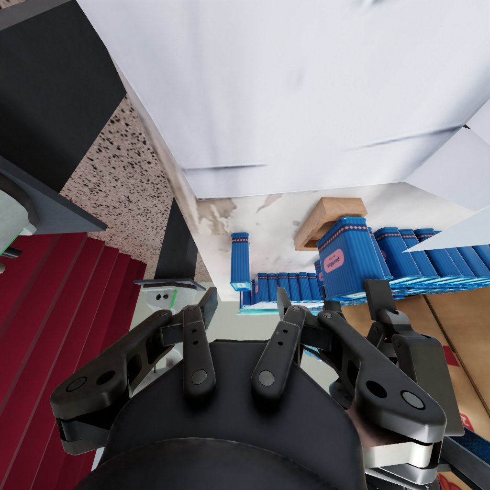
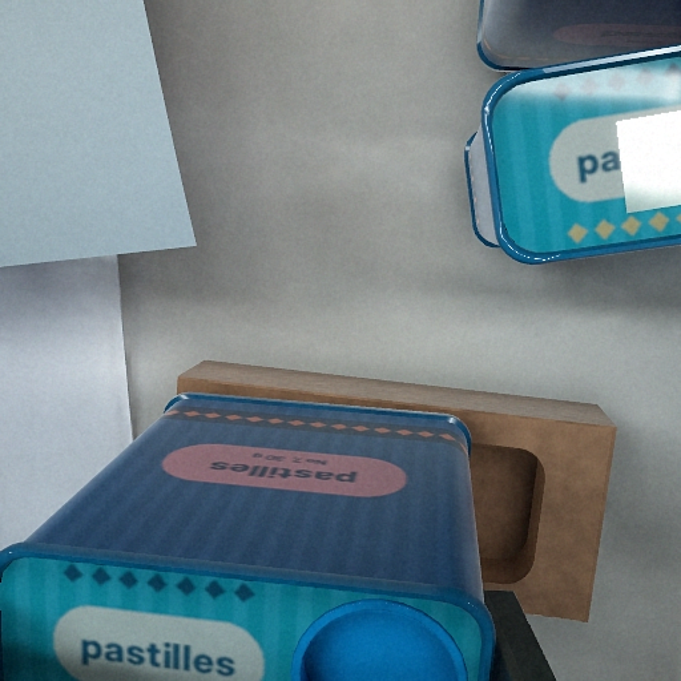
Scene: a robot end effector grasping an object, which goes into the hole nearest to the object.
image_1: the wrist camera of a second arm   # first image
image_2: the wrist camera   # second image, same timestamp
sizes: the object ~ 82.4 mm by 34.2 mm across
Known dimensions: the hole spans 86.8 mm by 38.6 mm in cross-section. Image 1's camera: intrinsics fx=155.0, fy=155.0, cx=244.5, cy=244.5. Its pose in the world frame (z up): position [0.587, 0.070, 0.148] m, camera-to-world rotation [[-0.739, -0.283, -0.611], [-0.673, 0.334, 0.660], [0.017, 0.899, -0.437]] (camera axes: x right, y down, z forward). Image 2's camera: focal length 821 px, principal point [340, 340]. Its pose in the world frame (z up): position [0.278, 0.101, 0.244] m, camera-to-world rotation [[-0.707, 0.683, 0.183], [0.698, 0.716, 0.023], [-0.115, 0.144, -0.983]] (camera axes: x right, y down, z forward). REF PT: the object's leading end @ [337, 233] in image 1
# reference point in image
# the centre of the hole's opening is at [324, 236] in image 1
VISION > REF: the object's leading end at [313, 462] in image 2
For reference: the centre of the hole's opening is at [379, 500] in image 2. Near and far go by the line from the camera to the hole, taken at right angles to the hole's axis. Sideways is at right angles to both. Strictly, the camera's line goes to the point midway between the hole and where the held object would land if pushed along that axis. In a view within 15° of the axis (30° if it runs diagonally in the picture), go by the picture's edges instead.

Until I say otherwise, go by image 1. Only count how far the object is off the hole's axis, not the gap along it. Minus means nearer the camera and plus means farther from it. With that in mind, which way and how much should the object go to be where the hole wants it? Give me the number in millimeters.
+9.5 mm
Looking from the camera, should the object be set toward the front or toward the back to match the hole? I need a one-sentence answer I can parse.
It should be set toward the back.
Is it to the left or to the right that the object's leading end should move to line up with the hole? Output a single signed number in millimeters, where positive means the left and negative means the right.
18.5
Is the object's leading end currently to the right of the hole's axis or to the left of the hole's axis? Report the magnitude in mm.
right, 18.5 mm
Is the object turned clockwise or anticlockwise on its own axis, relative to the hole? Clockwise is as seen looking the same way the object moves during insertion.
anticlockwise
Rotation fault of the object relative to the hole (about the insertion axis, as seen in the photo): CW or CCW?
CCW
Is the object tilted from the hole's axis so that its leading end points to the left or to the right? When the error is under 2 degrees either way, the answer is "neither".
right
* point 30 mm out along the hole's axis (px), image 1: [328, 253]
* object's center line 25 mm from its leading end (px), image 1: [341, 248]
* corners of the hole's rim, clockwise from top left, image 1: [326, 220], [353, 221], [322, 247], [302, 247]
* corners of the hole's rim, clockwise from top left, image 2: [229, 413], [549, 451], [530, 588], [220, 545]
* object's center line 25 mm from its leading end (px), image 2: [298, 499]
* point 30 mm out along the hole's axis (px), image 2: [370, 542]
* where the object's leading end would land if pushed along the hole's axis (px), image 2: [316, 458]
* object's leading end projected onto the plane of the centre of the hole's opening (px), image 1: [336, 230]
